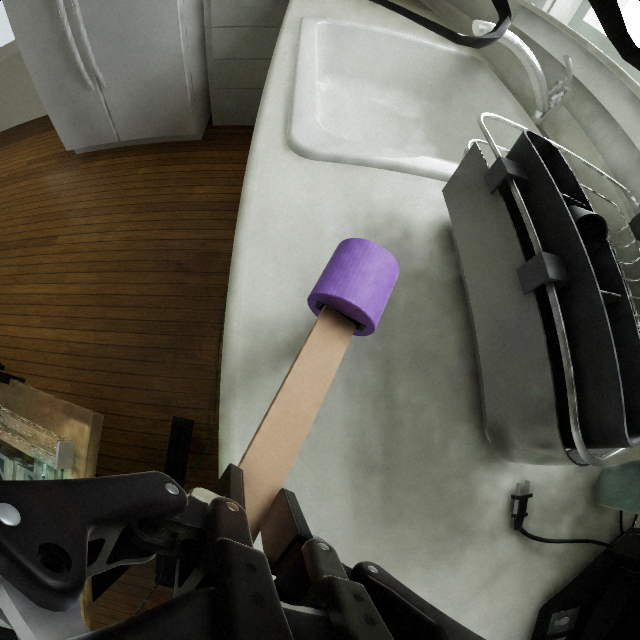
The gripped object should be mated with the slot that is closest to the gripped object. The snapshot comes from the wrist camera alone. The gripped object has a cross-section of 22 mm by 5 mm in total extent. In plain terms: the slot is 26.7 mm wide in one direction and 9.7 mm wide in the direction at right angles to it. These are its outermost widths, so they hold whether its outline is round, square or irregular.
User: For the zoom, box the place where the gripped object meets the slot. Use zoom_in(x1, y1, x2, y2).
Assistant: zoom_in(220, 250, 420, 450)
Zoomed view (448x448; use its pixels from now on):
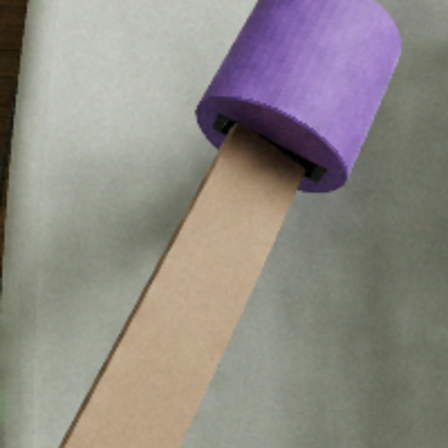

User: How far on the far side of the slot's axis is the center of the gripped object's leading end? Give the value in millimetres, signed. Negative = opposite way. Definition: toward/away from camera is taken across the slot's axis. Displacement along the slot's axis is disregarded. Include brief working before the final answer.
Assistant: Leading end at (268, 149), slot at (269, 148)
Gap along the axis ≈ 1.4 mm
Pushed straight in, it lands at (270, 144)
Its miss has a component of 4.3 px towards the camera
Scale that way ≈ 1.54 px/mm
Offset = 4.3 / 1.54 = 2.8 mm
So: -2.8

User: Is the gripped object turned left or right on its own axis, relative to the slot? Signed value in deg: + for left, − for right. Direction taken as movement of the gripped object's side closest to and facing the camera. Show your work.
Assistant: Across its leading end, its midline runs from (234, 124) to (301, 172)
Matched to the slot, that would run from (230, 129) to (306, 168)
So it's rolled about 14° right
So: -14

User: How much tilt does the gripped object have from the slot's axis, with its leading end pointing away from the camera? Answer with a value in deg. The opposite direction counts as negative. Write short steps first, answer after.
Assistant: If it were straight, the gripped object would be seen about 66° from end-on
It's seen about 54° from end-on
Its rear end leans 66 - 54 = 12° towards the camera, so its leading end points away from the camera
So: 12

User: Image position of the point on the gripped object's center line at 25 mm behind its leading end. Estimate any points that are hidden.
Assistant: (230, 225)

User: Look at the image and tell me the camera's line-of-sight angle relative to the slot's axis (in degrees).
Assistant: 66°

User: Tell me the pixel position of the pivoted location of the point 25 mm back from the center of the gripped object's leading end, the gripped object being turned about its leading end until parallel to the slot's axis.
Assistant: (226, 232)

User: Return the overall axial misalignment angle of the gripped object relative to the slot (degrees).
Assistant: 12°
